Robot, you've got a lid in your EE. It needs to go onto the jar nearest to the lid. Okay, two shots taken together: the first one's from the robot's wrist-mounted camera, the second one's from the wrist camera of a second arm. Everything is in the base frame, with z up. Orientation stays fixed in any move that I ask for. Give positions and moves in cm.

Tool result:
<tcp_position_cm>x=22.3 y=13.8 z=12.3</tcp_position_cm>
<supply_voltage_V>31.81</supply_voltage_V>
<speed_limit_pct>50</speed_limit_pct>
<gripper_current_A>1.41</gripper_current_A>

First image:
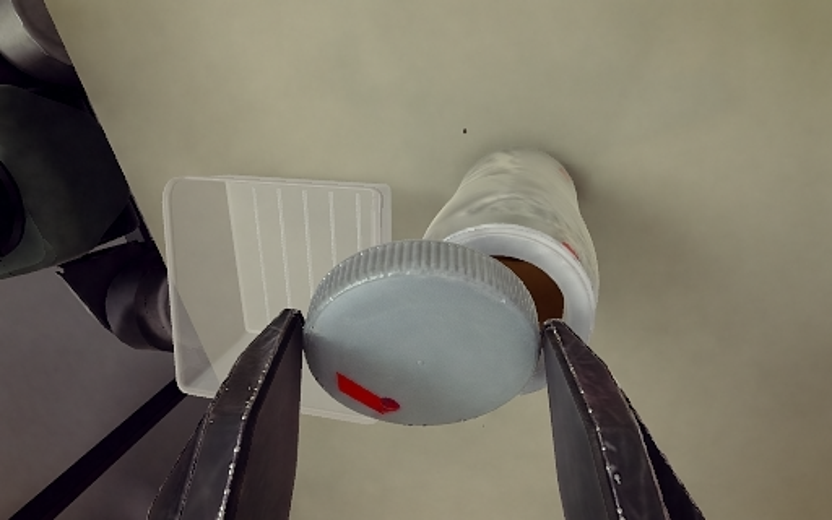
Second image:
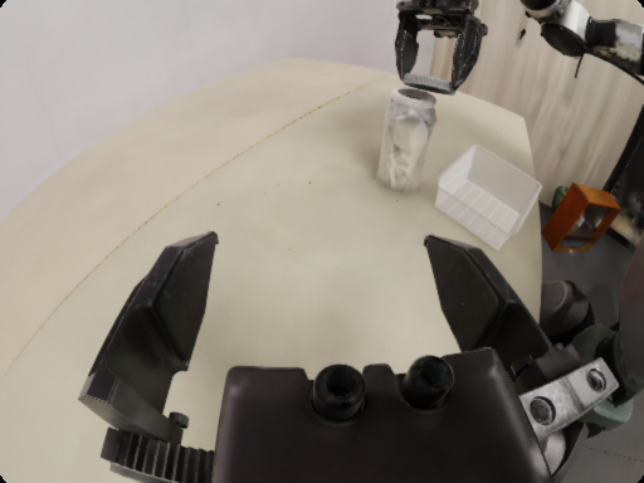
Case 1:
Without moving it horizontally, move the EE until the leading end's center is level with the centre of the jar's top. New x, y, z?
x=22.3 y=13.8 z=11.2
